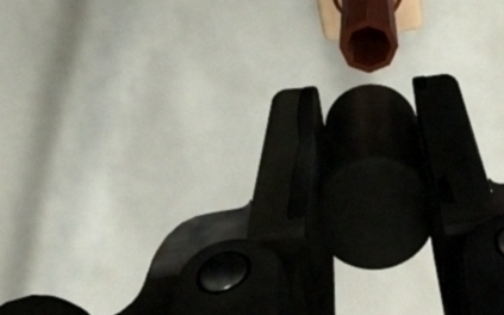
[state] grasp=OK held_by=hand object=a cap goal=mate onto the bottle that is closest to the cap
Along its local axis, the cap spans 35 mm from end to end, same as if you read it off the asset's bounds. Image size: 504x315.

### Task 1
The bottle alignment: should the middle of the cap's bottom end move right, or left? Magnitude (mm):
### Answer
0 mm
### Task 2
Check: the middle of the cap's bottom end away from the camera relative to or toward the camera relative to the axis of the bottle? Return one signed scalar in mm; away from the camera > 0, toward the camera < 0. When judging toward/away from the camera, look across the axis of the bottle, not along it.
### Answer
2
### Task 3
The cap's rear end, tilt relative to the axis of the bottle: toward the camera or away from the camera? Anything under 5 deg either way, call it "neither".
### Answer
toward
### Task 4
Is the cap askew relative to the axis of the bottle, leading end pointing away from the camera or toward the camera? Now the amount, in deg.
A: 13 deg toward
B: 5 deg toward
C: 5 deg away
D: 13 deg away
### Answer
D
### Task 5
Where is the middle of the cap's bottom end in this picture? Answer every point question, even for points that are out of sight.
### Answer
(371, 128)
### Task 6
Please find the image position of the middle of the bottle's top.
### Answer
(368, 46)
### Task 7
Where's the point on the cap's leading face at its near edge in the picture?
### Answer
(370, 83)
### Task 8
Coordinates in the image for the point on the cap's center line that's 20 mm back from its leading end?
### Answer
(373, 171)
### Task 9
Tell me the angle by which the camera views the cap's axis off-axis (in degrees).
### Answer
19 deg
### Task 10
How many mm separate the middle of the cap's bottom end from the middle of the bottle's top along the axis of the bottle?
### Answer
29 mm
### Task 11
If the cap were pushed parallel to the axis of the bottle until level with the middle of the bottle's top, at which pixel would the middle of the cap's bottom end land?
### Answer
(369, 56)
